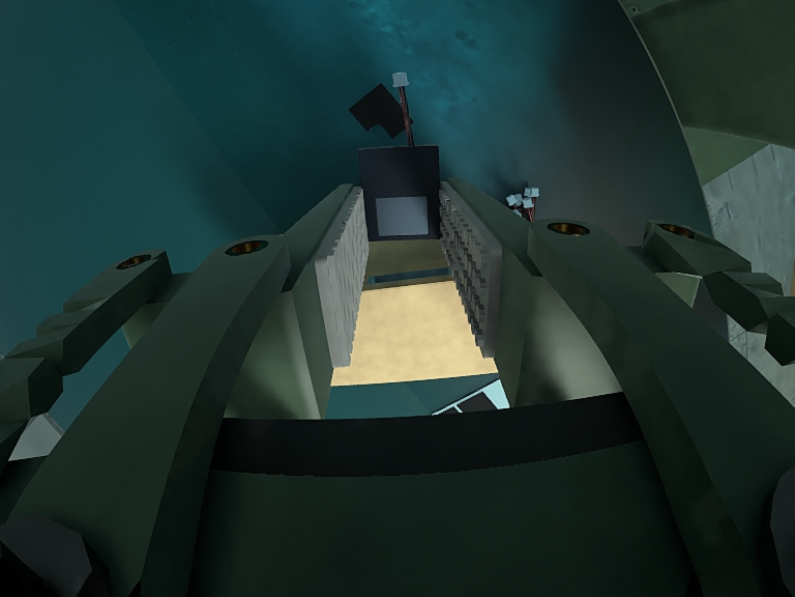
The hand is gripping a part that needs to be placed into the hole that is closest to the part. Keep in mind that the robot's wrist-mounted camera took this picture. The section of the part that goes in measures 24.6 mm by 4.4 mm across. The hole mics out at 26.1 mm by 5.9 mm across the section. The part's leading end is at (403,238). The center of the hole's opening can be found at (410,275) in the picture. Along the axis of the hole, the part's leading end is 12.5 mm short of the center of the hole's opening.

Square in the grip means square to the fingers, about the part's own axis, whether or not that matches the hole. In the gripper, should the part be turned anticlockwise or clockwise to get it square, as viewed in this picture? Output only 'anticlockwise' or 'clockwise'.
anticlockwise

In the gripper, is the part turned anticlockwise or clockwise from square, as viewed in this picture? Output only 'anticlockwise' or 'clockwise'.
clockwise

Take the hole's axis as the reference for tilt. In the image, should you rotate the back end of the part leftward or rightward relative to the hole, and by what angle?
Leftward, 6°

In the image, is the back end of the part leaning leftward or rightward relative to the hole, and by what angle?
Rightward, 6°

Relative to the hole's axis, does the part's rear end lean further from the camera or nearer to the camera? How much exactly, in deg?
Nearer, 4 degrees

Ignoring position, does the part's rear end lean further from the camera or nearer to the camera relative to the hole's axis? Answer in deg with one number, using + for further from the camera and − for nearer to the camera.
-4

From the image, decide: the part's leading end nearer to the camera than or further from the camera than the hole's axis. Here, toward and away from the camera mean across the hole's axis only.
Further

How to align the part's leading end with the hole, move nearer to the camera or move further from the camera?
Nearer

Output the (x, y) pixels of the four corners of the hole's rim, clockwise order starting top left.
(373,276), (448,267), (448,274), (371,283)

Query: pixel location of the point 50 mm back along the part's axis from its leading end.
(393,84)

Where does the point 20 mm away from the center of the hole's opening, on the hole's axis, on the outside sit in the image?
(400,218)

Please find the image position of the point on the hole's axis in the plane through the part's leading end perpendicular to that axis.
(404,240)

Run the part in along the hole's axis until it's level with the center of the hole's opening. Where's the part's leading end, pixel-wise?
(409,272)
